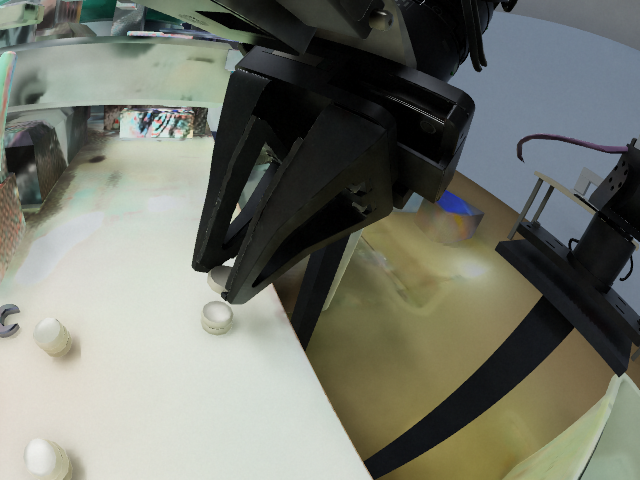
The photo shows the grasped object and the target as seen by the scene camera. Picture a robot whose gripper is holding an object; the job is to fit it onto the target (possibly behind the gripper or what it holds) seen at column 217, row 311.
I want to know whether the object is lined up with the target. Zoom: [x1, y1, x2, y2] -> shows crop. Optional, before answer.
[160, 260, 270, 370]
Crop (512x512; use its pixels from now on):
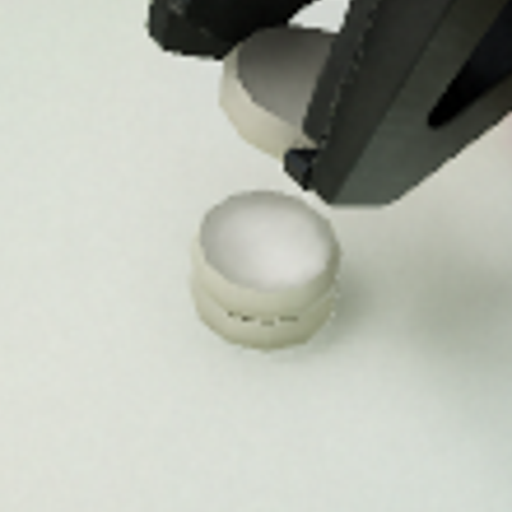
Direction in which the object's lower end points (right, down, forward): [-0.37, 0.81, 0.46]
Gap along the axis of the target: 21 mm
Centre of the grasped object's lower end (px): (301, 111)
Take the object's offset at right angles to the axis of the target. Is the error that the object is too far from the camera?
No
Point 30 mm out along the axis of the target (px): (279, 17)
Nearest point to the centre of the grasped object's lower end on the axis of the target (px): (274, 88)
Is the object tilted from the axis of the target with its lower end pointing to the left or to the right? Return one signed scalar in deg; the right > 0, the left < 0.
-7.4
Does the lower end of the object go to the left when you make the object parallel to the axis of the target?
No
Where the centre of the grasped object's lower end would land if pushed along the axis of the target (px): (291, 261)
